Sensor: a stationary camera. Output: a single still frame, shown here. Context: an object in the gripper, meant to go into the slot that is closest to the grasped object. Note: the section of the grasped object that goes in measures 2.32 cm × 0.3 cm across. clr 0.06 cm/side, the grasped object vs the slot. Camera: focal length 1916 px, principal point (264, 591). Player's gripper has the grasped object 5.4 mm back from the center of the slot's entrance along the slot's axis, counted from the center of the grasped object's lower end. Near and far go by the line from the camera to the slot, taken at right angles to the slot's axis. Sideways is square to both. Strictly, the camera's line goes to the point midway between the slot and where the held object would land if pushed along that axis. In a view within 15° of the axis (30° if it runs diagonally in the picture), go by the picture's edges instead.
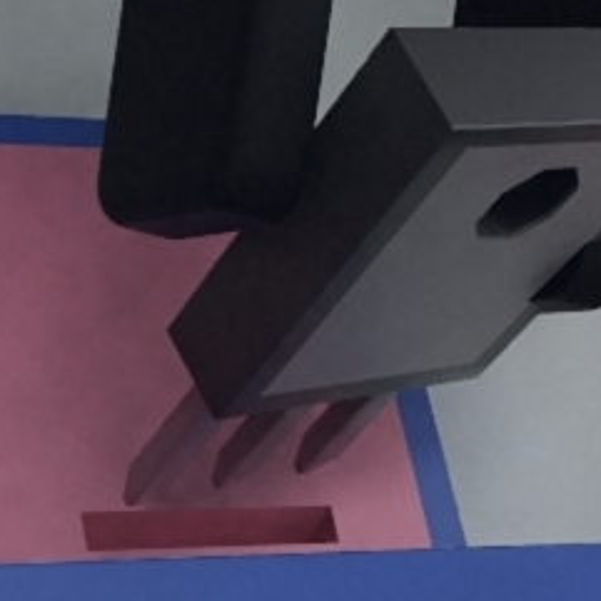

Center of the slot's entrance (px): (212, 528)
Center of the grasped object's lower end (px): (217, 485)
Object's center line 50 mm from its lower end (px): (537, 112)
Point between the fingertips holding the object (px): (365, 269)
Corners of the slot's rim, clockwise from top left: (80, 511), (331, 505), (340, 544), (87, 552)
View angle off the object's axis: 45 degrees
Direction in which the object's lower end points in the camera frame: [-0.48, 0.50, 0.72]
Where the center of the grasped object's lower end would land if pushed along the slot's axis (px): (201, 512)

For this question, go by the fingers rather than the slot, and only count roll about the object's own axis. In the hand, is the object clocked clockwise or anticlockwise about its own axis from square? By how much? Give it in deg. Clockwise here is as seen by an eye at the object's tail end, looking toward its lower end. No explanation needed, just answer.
Anticlockwise, 18 degrees

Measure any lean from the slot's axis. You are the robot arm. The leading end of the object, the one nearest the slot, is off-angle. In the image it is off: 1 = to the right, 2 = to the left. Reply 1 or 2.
2

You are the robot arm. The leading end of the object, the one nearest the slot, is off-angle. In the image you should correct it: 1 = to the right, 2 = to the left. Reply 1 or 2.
1

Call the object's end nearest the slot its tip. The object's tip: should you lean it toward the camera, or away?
away

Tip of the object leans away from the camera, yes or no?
No

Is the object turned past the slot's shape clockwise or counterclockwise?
counterclockwise

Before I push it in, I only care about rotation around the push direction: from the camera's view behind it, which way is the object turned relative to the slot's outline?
Counterclockwise

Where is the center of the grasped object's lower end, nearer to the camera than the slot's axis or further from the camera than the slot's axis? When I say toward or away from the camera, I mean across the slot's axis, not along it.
Further

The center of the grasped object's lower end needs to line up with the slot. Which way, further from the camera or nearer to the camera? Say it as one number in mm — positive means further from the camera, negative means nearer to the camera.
-0.8
